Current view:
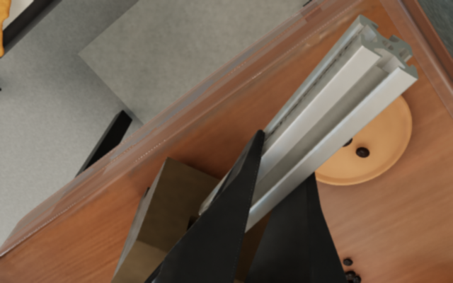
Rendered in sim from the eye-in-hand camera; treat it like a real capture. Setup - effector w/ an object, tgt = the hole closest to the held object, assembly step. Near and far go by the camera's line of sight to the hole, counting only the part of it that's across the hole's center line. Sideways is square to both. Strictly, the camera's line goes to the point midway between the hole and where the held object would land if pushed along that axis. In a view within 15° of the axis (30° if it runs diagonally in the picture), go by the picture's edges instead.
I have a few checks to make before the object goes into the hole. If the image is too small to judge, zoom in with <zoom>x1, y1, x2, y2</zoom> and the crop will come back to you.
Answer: <zoom>130, 70, 340, 280</zoom>
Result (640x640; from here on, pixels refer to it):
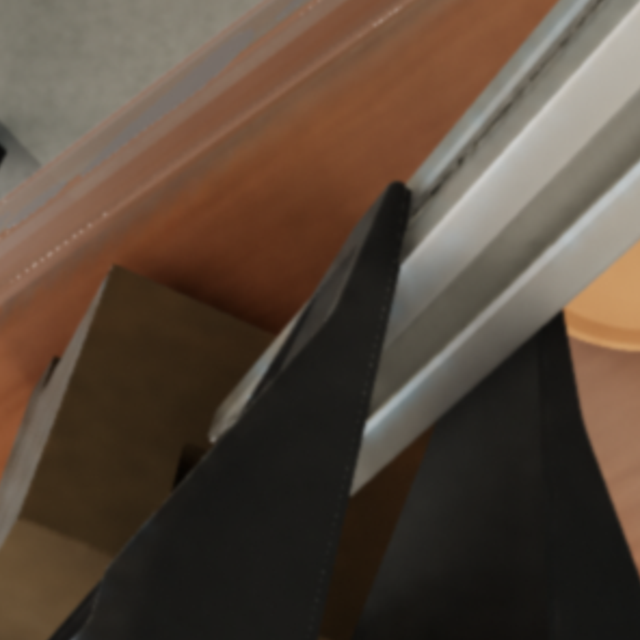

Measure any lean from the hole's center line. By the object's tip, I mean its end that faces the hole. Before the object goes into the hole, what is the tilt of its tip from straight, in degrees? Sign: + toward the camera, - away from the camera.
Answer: -6.4°

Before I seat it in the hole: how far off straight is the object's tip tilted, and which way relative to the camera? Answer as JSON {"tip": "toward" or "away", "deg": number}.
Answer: {"tip": "away", "deg": 6.4}

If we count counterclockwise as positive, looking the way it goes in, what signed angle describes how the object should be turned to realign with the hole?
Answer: 2.5°

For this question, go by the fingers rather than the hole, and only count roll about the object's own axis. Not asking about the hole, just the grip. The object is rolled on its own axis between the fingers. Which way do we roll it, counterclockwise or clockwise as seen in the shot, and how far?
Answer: Counterclockwise, 2.8°

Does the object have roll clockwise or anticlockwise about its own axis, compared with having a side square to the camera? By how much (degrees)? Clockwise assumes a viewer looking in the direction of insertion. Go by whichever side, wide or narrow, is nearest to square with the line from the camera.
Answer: 23.6° anticlockwise

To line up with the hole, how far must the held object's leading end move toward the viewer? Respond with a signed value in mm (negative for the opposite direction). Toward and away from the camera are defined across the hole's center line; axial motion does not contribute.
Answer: 3.1

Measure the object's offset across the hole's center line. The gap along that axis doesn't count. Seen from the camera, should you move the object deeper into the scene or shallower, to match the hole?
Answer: Shallower

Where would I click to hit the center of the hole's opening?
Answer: (227, 510)

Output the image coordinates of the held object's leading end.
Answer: (254, 476)

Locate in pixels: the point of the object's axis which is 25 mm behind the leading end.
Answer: (316, 412)

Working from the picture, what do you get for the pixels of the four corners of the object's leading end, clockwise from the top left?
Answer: (217, 405), (317, 453), (293, 551), (185, 501)

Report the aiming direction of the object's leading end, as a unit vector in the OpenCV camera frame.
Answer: [-0.43, 0.58, 0.69]

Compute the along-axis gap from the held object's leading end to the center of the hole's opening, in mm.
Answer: 8.3

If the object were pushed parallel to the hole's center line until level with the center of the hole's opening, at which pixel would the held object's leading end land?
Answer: (235, 500)

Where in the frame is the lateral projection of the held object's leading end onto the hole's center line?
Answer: (246, 486)
